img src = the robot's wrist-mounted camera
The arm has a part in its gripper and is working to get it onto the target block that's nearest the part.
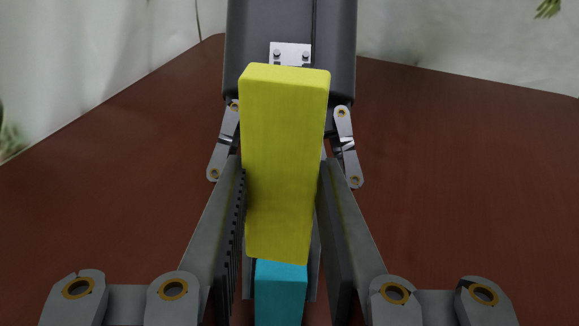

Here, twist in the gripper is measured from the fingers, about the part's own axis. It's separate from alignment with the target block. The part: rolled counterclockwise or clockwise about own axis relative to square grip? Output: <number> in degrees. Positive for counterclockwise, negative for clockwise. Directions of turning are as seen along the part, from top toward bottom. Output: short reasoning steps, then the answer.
Across its bottom, its midline runs from (249, 245) to (308, 255)
Square in the fingers, that would run from (248, 250) to (308, 251)
So it's rolled about 10° clockwise
Final answer: -10
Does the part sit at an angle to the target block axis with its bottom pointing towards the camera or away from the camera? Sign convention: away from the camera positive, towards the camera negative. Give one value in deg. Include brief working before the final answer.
Bottom at (278, 250)
50 mm back along its center line: (282, 167)
If it were straight, that would be at (283, 169)
The difference has a component of 2.2 px away from the camera
At about 1.67 px/mm, that's 2.2 / 1.67 = 1.3 mm
Its top leans asin(1.3 / 50) = 1° that way, so its bottom points towards the camera
Final answer: -1
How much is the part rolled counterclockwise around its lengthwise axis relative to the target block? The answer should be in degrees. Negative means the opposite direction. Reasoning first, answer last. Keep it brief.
Across its bottom, its midline runs from (249, 245) to (308, 255)
Matched to the target block, that would run from (248, 249) to (308, 251)
So it's rolled about 10° clockwise
Final answer: -10
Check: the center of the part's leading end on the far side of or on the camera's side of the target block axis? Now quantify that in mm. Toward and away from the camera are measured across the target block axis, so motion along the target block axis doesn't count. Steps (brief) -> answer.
Bottom at (278, 250), target block at (281, 269)
Gap along the axis ≈ 28.8 mm
Pushed straight on, it lands at (276, 284)
Its miss has a component of 15.9 px towards the camera
Scale that way ≈ 1.65 px/mm
Offset = 15.9 / 1.65 = 9.6 mm
Final answer: camera's side, 9.6 mm
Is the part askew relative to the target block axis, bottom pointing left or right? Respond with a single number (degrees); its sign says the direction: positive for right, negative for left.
1
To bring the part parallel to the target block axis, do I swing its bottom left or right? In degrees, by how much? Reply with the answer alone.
left, 1°
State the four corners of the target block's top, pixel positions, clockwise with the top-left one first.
(256, 257), (306, 258), (307, 281), (254, 280)
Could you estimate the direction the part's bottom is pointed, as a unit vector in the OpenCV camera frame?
[-0.05, 0.79, 0.61]
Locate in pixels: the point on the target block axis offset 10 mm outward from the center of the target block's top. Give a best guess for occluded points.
(282, 258)
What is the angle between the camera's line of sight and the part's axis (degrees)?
39°
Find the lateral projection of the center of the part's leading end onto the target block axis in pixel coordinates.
(283, 234)
